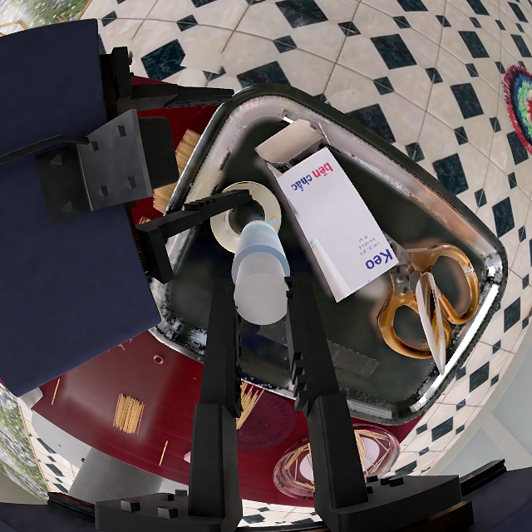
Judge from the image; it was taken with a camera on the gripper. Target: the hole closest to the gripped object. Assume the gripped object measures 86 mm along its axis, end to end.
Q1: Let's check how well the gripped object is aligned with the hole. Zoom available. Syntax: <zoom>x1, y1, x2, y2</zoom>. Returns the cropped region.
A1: <zoom>190, 180, 310, 300</zoom>
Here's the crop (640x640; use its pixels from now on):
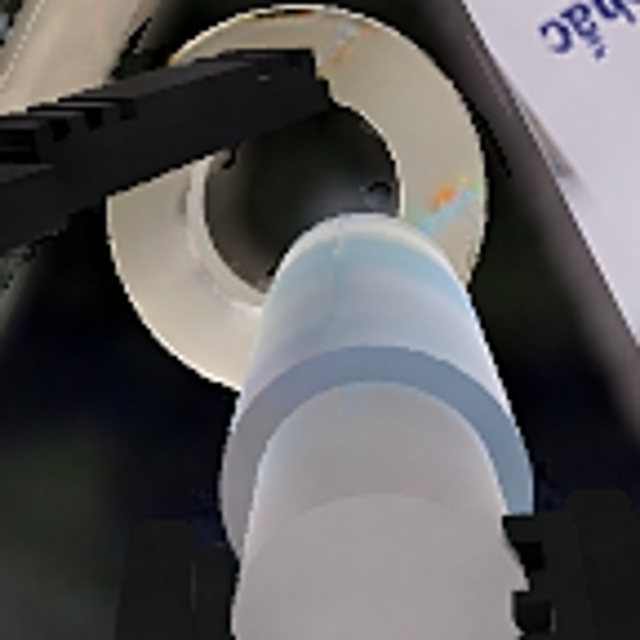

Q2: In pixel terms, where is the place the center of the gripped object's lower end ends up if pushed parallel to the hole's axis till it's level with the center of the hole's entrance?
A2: [366, 288]

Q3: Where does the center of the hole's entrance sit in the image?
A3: [294, 202]

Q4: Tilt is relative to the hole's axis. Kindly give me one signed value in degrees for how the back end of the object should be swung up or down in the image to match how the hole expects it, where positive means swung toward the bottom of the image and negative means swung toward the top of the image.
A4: -5°

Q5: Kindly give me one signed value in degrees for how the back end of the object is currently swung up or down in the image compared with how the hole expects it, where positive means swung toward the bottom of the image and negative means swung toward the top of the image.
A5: +5°

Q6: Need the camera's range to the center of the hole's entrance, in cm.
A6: 17.9 cm

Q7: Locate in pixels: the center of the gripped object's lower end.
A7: [366, 307]

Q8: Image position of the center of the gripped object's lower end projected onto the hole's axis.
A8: [285, 211]

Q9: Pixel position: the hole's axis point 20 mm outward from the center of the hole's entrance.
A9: [285, 211]

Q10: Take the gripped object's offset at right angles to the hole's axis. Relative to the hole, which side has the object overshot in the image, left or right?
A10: Right

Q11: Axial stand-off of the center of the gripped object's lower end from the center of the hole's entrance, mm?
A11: Unclear when looking along the axis: probably 9 to 28 mm. A side view would help.

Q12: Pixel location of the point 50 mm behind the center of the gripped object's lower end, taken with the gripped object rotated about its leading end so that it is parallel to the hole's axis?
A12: [368, 385]

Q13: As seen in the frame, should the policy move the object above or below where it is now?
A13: Above

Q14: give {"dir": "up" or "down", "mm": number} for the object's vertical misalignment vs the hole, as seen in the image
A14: {"dir": "down", "mm": 10.7}
